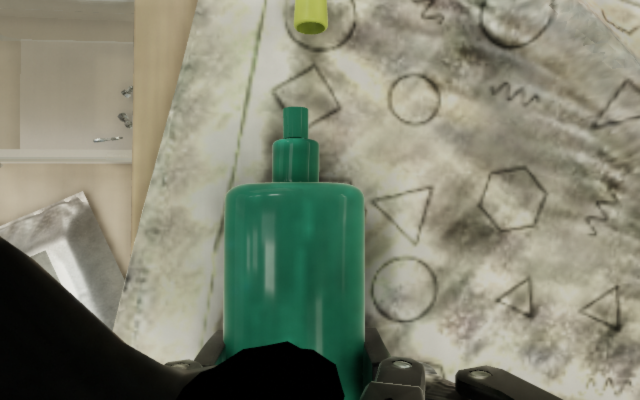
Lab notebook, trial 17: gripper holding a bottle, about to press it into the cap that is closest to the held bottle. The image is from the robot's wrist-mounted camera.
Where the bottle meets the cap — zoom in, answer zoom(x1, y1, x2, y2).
zoom(190, 0, 420, 230)
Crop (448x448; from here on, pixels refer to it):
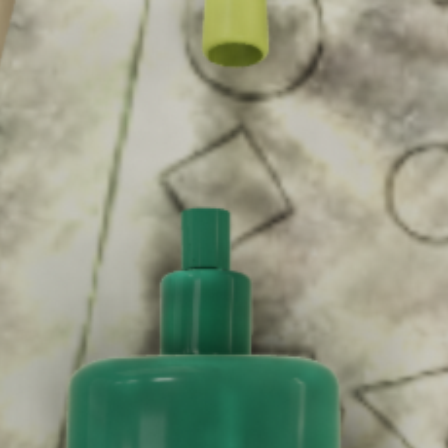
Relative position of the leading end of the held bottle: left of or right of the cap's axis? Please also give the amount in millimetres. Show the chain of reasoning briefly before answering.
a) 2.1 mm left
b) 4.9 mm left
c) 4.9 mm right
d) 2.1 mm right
Leading end at [205, 213], cap at [235, 54]
Gap along the axis ≈ 28.5 mm
Pushed straight in, it lands at [207, 49]
Its miss has a component of 28.3 px left
Scale that way ≈ 5.72 px/mm
Offset = 28.3 / 5.72 = 4.9 mm
=> b
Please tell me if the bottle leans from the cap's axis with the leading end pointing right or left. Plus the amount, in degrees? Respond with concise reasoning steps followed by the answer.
Leading end at [205, 213]
30 mm back along its center line: [205, 386]
If it were straight, that would be at [204, 386]
The difference has a component of 1.2 px right
At about 5.8 px/mm, that's 1.2 / 5.8 = 0.2 mm
Its back end leans asin(0.2 / 30) = 0° that way
=> 0°
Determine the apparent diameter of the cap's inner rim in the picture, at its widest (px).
55
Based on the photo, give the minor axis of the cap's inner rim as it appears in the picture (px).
24
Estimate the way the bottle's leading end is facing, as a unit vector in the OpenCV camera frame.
[0.00, -1.00, 0.02]
